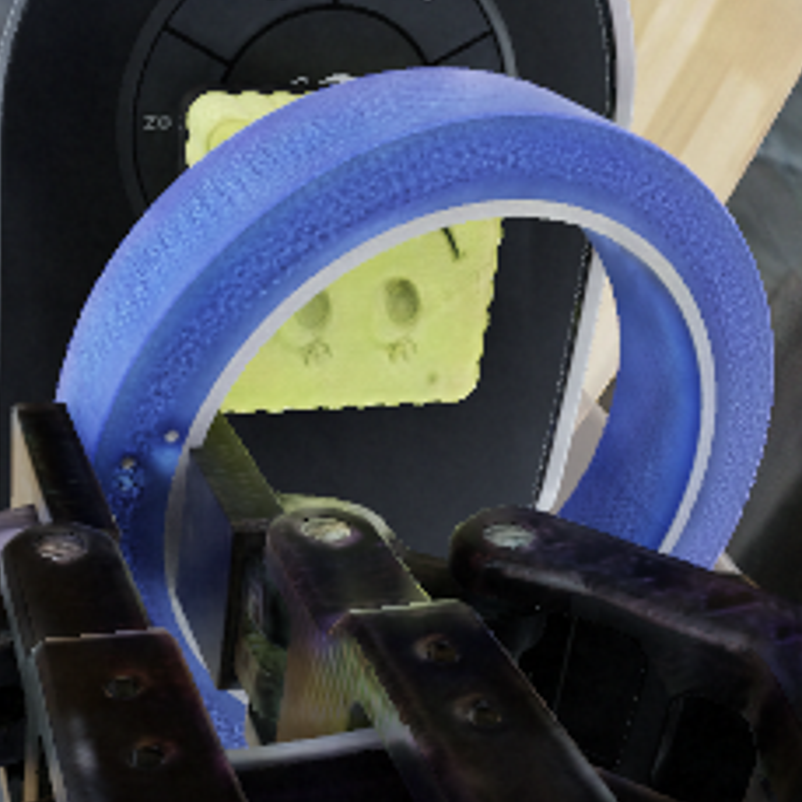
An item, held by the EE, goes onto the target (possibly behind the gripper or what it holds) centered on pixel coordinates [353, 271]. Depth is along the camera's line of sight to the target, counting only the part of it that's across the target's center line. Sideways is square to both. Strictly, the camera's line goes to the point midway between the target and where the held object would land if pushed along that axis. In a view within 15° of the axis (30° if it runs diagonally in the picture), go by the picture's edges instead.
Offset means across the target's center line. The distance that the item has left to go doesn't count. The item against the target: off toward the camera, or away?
away
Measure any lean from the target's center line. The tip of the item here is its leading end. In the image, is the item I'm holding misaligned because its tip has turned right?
No
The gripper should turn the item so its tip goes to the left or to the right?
So the tip goes to the right.
